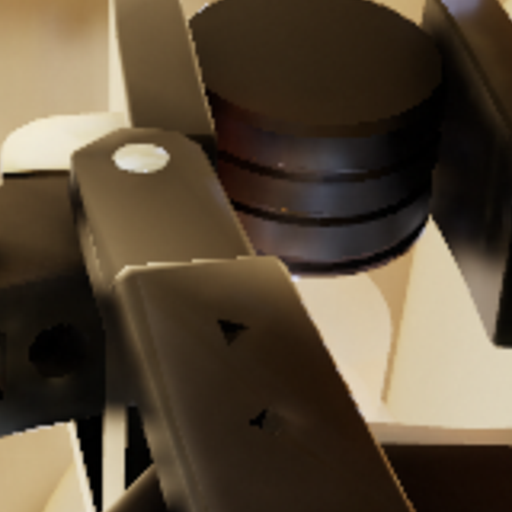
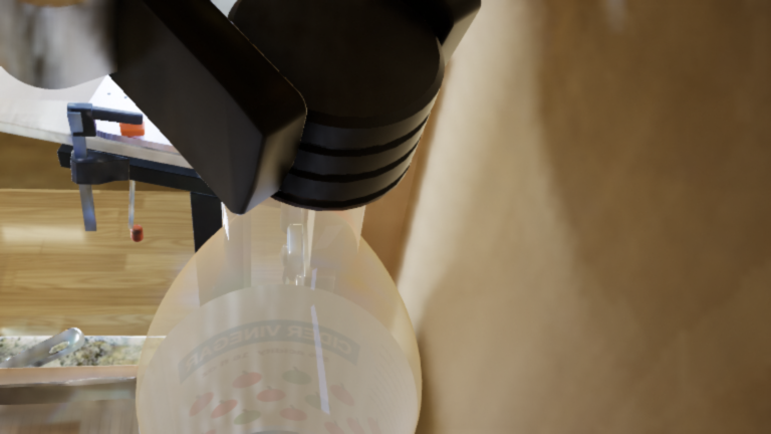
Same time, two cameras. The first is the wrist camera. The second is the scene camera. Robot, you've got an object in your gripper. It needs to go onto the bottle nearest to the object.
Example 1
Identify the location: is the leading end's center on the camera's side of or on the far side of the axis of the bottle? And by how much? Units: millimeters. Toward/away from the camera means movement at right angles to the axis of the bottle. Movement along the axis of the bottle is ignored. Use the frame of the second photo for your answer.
Camera's side, 4.1 mm

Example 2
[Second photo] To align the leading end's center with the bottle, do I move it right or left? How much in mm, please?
Left, 3.0 mm

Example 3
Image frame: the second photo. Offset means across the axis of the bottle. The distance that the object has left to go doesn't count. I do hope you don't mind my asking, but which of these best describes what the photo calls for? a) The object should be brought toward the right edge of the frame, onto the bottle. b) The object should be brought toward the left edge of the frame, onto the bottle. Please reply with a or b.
b

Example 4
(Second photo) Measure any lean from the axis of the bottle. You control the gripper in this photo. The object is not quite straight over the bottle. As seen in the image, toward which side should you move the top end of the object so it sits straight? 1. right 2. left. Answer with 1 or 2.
2

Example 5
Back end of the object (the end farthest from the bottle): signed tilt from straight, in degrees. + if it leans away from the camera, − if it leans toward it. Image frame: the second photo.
-6°

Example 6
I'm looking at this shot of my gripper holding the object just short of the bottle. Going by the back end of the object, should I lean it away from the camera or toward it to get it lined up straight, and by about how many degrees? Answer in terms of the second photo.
Away from the camera, 6°
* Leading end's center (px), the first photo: (294, 192)
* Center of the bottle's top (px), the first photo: (281, 316)
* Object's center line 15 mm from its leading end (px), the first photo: (306, 81)
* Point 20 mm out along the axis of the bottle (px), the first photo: (295, 193)
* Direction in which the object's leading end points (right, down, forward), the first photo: [0.00, 0.88, 0.48]
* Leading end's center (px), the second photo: (317, 132)
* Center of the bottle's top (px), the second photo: (295, 180)
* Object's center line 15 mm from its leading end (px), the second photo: (334, 60)
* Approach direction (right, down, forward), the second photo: [-0.13, 0.66, 0.74]
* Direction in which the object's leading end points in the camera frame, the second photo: [-0.22, 0.57, 0.79]
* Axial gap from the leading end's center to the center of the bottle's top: 15.1 mm
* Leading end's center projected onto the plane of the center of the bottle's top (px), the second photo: (311, 199)
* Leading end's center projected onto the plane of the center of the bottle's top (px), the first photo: (284, 283)
